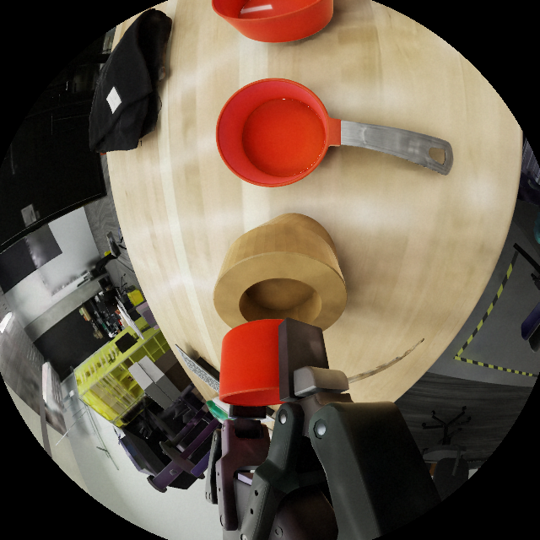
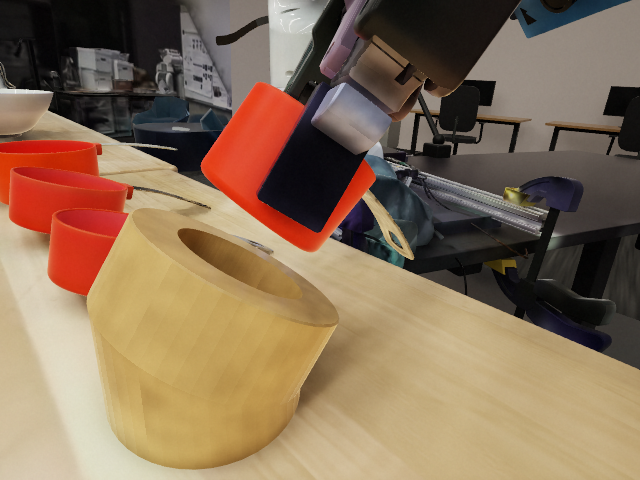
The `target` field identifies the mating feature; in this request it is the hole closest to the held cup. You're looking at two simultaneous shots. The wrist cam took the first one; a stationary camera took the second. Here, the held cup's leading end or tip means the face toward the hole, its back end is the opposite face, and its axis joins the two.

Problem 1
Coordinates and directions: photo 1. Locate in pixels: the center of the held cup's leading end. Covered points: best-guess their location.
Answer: [265, 339]
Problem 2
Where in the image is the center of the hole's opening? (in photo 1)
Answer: [280, 309]
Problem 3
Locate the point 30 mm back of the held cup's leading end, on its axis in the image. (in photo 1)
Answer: [271, 389]
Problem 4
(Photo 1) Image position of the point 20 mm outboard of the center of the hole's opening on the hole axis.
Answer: [280, 336]
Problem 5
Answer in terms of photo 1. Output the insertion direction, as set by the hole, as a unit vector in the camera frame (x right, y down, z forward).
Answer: [0.03, -0.63, 0.77]
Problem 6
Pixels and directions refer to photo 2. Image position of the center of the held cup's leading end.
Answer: [256, 213]
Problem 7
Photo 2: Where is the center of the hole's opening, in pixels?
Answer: [242, 262]
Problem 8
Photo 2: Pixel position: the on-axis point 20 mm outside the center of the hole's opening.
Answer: [267, 216]
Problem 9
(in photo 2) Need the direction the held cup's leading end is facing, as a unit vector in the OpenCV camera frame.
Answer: [-0.61, 0.79, 0.03]
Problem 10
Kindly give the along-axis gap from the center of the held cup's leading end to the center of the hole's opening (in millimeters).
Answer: 20.2 mm
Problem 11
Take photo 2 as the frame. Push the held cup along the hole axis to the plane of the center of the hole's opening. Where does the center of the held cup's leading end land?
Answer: [230, 261]
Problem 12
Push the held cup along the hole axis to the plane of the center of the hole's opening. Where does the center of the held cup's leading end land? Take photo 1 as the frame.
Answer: [266, 313]
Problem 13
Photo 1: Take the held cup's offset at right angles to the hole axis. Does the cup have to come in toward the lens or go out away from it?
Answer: in
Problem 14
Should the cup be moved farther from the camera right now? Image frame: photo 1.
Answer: No
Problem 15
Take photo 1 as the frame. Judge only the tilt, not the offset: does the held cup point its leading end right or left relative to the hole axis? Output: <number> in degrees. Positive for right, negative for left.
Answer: -8
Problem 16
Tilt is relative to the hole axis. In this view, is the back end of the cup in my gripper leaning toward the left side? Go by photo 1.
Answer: No
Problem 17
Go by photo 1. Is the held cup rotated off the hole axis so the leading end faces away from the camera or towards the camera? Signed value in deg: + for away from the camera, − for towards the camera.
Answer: -4
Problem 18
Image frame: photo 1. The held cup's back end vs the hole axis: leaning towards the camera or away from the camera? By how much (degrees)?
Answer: away, 4°
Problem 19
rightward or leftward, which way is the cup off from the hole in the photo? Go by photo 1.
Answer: leftward
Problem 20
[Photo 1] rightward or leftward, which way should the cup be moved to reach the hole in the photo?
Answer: rightward
